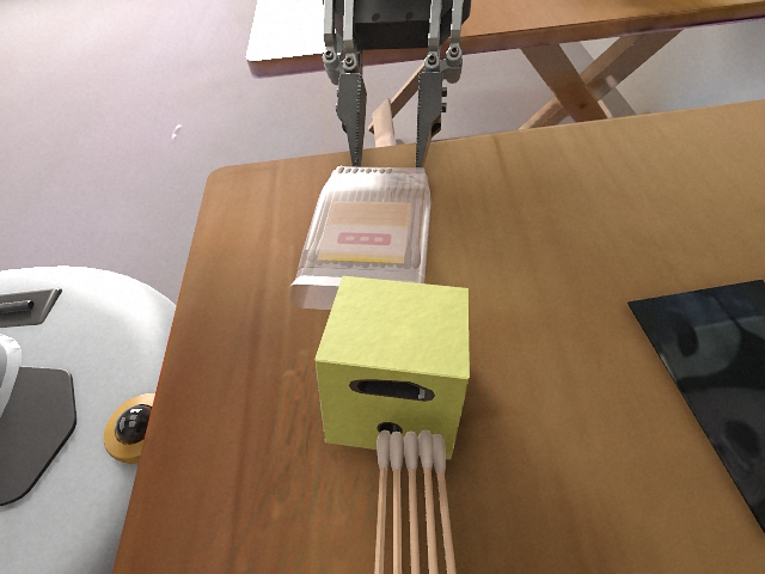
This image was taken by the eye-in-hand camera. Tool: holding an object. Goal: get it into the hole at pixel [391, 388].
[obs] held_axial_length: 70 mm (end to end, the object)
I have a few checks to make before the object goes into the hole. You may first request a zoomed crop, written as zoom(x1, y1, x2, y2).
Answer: zoom(300, 314, 560, 574)
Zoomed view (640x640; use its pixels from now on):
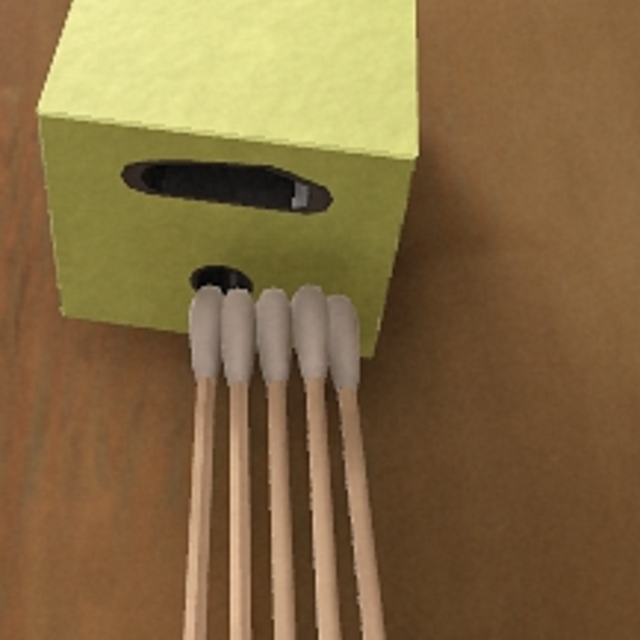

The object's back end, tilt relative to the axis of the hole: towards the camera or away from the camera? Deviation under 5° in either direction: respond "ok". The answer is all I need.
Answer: Towards

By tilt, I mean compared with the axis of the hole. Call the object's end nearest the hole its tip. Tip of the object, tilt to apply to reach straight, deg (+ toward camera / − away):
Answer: 10°

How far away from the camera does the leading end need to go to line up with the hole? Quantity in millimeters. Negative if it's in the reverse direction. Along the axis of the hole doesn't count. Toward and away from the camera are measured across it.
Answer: -13

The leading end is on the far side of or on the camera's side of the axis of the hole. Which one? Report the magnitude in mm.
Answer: Far side, 13 mm

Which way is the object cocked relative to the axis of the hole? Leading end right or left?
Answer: Left

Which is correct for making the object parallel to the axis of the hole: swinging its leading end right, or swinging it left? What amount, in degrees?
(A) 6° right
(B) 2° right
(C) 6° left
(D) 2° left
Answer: A

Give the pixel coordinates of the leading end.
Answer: (272, 288)

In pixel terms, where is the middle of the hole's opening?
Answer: (226, 182)

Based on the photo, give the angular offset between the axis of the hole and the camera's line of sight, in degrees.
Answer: 53°

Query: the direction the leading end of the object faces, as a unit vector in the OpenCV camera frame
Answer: [0.03, -0.50, 0.86]

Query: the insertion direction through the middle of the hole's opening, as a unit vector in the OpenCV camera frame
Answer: [0.14, -0.63, 0.76]

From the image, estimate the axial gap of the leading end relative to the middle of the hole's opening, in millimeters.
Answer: 5 mm

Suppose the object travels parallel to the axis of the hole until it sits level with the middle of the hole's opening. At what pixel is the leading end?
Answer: (276, 251)

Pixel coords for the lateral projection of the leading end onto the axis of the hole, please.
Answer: (220, 219)
